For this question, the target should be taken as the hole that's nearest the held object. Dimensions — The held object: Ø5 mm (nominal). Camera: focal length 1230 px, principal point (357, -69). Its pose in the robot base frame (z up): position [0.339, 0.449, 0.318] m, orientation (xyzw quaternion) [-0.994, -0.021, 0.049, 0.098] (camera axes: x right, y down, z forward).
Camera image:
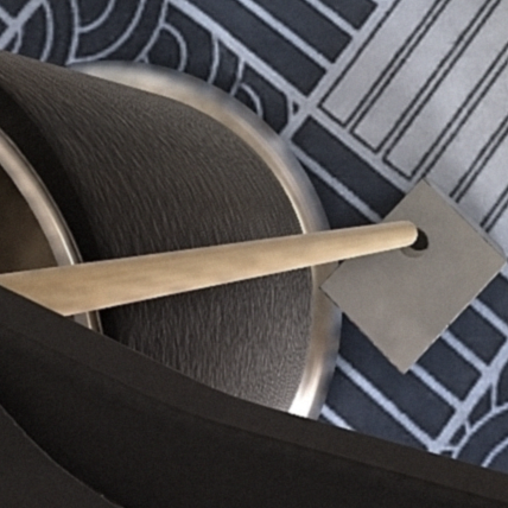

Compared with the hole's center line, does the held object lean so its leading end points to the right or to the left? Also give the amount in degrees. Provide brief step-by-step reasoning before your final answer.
Leading end at (406, 233)
50 mm back along its center line: (327, 246)
If it were straight, that would be at (389, 246)
The difference has a component of 61.9 px to the left
At about 6.19 px/mm, that's 61.9 / 6.19 = 10.0 mm
Its back end leans asin(10.0 / 50) = 12° that way, so its leading end points to the right
=> 12 deg right
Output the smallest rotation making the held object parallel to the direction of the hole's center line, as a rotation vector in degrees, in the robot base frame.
[-1, 12, 0]
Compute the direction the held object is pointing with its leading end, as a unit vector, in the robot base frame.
[0.20, 0.01, -0.98]
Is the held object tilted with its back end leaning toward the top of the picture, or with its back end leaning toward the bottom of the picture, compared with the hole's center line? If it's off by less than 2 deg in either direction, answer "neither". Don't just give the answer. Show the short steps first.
Leading end at (406, 233)
50 mm back along its center line: (327, 246)
If it were straight, that would be at (389, 246)
The difference has a component of 0.6 px toward the bottom of the picture
At about 6.4 px/mm, that's 0.6 / 6.4 = 0.1 mm
Its back end leans asin(0.1 / 50) = 0° that way
=> neither
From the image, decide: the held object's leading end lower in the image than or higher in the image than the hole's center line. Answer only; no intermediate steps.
Higher
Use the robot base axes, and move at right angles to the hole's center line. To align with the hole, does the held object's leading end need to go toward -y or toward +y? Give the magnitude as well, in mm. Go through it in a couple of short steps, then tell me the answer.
Move to the right ≈ 0.7 mm, along [1.00, 0.05, 0.00]
Move toward the bottom of the picture ≈ 2.5 mm, along [0.05, -1.00, 0.00]
y: 0.7 × 0.05 + 2.5 × -1.0 = -2.5 mm
=> 2.5 mm -y
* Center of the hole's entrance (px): (413, 242)
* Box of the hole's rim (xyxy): [398, 227, 428, 258]
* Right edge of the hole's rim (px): (428, 242)
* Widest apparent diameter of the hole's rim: 31 px
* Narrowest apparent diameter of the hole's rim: 29 px
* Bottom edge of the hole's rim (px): (413, 258)
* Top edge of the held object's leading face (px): (406, 220)
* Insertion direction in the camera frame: [0.09, 0.20, 0.98]
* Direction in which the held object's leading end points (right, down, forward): [0.29, 0.19, 0.94]
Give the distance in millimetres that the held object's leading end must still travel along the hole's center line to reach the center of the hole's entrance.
Hard to tell from nearly end-on: roughly 10 to 37 mm. A side view would help.
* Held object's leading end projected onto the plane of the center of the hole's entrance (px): (410, 230)
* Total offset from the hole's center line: 2.6 mm
